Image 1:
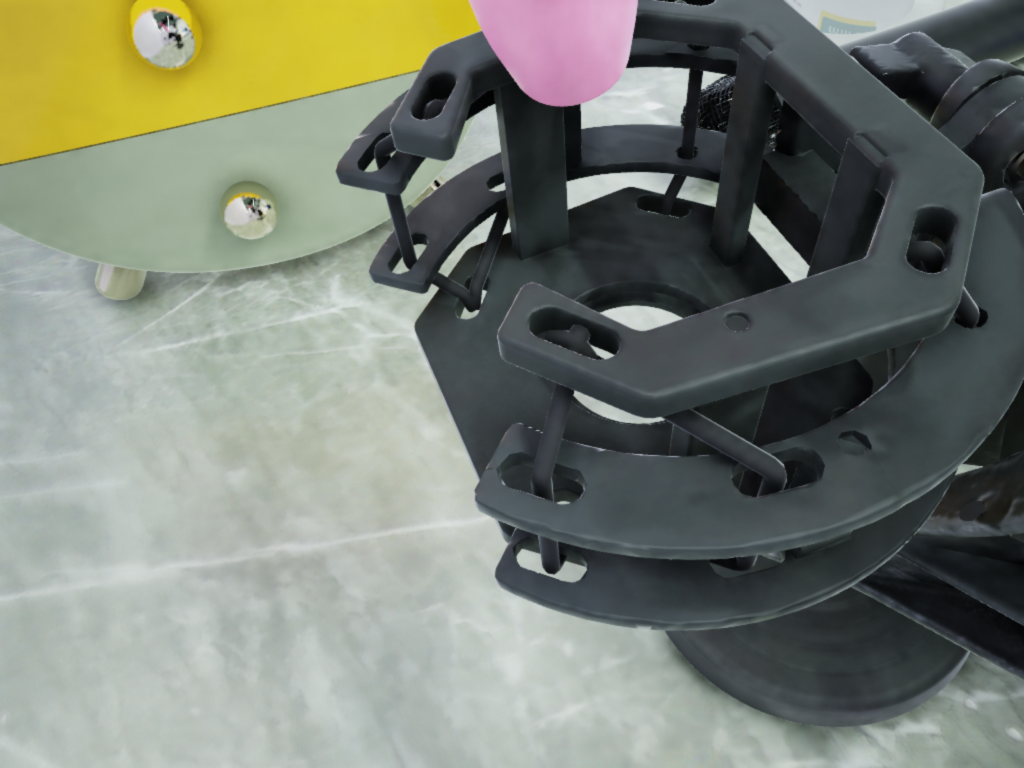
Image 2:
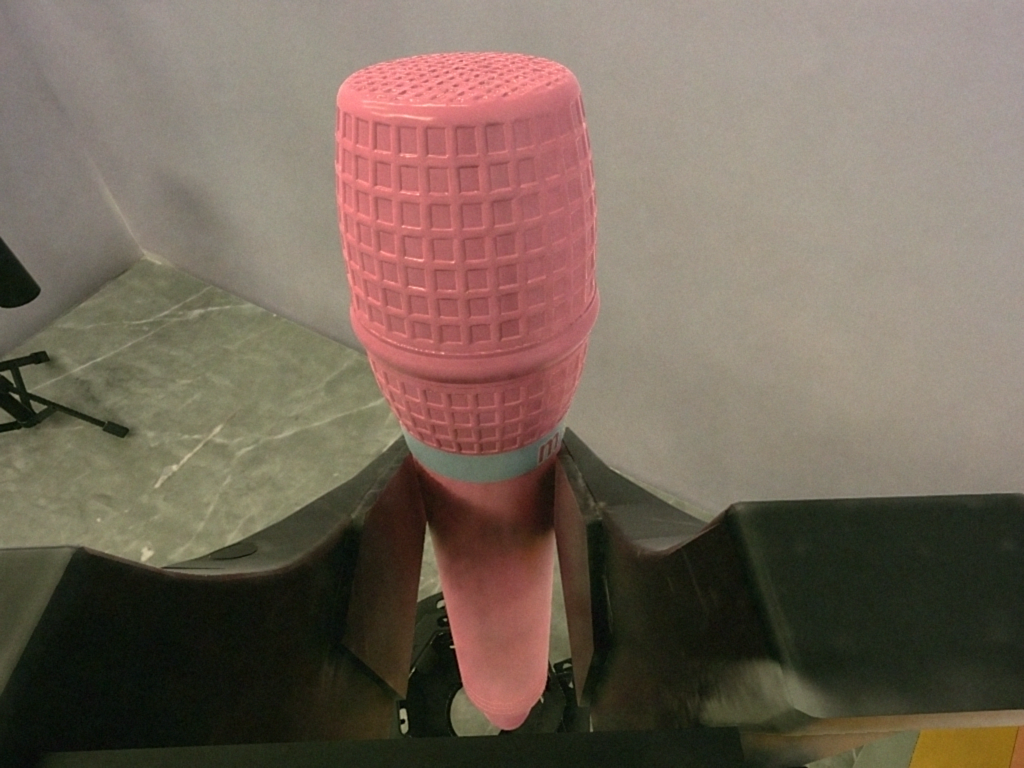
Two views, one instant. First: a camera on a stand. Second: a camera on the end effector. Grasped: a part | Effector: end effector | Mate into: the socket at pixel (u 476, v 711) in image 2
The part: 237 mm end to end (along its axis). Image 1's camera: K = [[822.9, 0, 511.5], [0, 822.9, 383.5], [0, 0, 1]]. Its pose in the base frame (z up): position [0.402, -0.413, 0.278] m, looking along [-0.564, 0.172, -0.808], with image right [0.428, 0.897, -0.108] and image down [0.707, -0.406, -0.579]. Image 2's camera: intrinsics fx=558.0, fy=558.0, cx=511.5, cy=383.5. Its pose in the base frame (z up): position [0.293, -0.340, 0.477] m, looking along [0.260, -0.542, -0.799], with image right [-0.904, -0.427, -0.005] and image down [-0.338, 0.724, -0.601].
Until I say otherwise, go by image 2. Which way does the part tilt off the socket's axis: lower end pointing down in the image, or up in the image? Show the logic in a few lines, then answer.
Lower end at (507, 709)
50 mm back along its center line: (503, 654)
If it were straight, that would be at (505, 689)
The difference has a component of 35.3 px up in the image
At about 3.15 px/mm, that's 35.3 / 3.15 = 11.2 mm
Its top leans asin(11.2 / 50) = 13° that way, so its lower end points down in the image
=> Down

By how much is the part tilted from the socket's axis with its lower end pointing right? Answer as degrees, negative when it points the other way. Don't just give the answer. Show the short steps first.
Lower end at (507, 709)
50 mm back along its center line: (503, 654)
If it were straight, that would be at (505, 689)
The difference has a component of 2.9 px left
At about 2.84 px/mm, that's 2.9 / 2.84 = 1.0 mm
Its top leans asin(1.0 / 50) = 1° that way, so its lower end points right
=> 1

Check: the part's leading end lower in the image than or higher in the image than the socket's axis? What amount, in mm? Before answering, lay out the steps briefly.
Lower end at (507, 709), socket at (476, 711)
Gap along the axis ≈ 48.2 mm
Pushed straight in, it lands at (508, 722)
Its miss has a component of 11.2 px down in the image
Scale that way ≈ 2.37 px/mm
Offset = 11.2 / 2.37 = 4.7 mm
=> Lower, 4.7 mm

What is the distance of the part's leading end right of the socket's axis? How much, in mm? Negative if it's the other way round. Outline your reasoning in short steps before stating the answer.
Lower end at (507, 709), socket at (476, 711)
Gap along the axis ≈ 48.2 mm
Pushed straight in, it lands at (508, 722)
Its miss has a component of 31.9 px right
Scale that way ≈ 2.05 px/mm
Offset = 31.9 / 2.05 = 15.6 mm
=> 15.6

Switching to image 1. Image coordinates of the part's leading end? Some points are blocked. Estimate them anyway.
(571, 64)

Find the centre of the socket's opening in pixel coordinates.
(639, 347)

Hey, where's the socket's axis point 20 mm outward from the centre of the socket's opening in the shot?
(641, 269)

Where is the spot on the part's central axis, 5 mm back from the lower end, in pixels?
(565, 37)

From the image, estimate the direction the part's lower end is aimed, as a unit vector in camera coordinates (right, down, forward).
[0.23, 0.41, 0.88]

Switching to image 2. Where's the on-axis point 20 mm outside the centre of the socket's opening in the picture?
(474, 705)

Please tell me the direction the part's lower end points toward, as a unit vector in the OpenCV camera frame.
[0.02, 0.76, 0.64]

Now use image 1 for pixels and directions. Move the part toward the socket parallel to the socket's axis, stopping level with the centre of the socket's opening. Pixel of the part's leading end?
(584, 293)

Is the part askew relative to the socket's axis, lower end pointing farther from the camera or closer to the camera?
Farther

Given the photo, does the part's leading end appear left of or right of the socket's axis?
Left
